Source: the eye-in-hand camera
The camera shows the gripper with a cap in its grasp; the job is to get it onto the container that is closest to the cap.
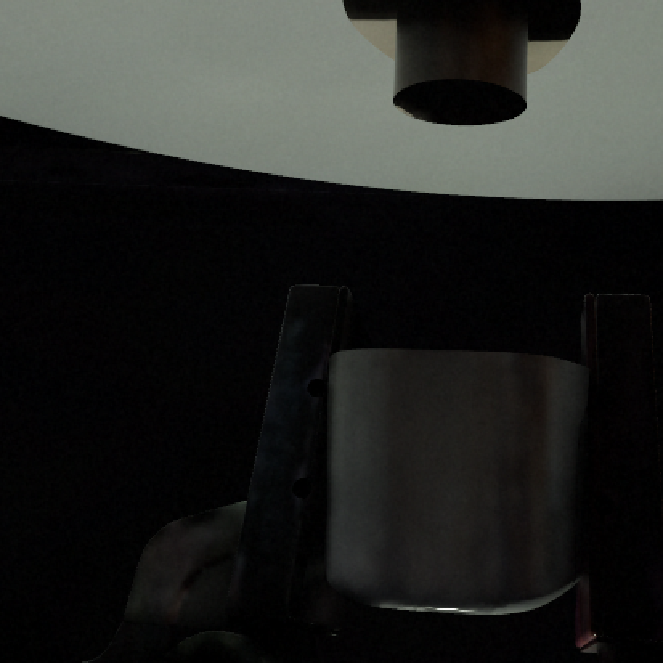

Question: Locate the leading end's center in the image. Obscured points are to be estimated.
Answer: (464,369)
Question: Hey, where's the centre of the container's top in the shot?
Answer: (459,105)
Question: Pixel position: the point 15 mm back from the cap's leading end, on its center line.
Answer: (460,496)
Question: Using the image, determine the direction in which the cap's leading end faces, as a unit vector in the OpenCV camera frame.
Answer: [0.03, -0.98, 0.21]
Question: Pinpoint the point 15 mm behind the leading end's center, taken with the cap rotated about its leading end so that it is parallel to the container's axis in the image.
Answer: (460,494)
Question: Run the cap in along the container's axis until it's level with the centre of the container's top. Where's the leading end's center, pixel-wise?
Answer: (471,92)
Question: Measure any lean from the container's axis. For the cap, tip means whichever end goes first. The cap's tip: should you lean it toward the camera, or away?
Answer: toward
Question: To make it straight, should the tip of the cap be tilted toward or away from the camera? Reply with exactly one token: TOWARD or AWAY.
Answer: TOWARD
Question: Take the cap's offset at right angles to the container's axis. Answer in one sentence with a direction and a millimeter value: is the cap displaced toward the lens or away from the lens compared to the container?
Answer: It is displaced 5.0 mm toward the lens.
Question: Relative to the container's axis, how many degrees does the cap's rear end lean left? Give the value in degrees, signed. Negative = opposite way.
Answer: 0
